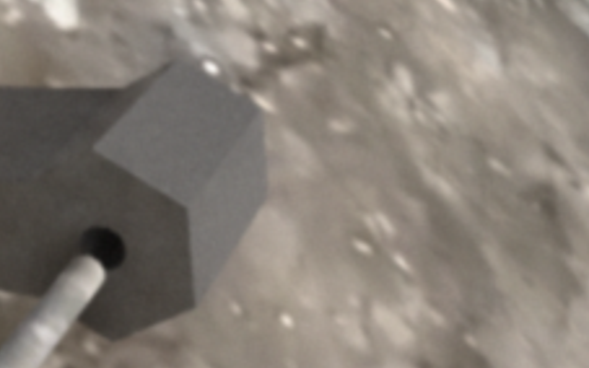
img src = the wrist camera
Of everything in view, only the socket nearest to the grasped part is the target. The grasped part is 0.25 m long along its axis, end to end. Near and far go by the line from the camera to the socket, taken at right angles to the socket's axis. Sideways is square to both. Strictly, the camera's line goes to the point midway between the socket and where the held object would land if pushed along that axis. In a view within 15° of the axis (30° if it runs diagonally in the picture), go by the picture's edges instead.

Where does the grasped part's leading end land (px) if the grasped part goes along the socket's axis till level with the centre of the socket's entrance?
[92, 265]
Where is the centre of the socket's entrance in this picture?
[102, 248]
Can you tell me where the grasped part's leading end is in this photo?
[87, 272]
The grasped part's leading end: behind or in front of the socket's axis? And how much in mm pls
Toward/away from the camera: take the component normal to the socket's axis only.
behind, 5 mm
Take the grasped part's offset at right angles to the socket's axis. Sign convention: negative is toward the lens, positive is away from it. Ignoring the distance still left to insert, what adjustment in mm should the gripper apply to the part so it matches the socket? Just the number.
-5
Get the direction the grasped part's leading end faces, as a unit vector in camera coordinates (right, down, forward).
[0.39, -0.33, 0.86]
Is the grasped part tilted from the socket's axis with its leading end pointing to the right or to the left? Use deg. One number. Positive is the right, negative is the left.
0
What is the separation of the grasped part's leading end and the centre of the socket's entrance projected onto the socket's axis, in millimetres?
3 mm
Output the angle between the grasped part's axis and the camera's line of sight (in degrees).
37°
